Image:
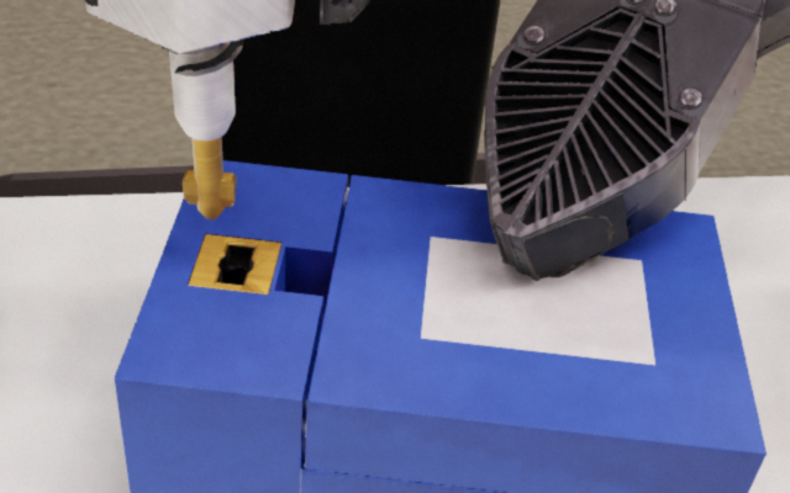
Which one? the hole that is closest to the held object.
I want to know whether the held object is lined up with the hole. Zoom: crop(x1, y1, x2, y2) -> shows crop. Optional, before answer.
crop(70, 30, 350, 310)
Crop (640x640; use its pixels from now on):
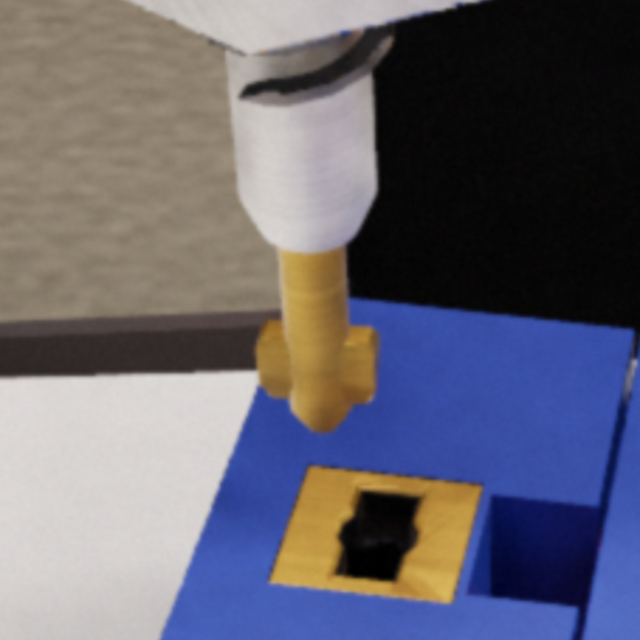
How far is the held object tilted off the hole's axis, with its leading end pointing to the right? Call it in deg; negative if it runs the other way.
1
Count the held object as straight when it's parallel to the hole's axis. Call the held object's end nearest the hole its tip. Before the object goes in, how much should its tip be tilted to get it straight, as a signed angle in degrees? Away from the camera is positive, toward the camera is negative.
-5°
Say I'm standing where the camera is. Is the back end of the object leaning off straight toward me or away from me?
Toward
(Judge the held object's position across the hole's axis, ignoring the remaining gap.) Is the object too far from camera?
Yes
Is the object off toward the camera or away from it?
away
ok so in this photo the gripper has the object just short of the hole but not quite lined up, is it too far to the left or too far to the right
too far to the left
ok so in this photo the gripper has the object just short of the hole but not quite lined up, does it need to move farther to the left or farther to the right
farther to the right
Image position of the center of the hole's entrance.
(378, 531)
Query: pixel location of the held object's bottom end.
(323, 424)
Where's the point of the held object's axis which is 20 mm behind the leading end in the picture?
(312, 265)
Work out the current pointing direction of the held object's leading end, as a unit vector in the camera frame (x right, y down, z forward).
[-0.07, 0.70, 0.71]
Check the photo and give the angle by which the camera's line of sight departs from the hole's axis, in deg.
48
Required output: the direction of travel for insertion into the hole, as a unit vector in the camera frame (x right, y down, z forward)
[-0.07, 0.76, 0.65]
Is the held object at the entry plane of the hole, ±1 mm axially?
No
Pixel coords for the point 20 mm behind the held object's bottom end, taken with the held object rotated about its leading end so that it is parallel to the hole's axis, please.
(315, 254)
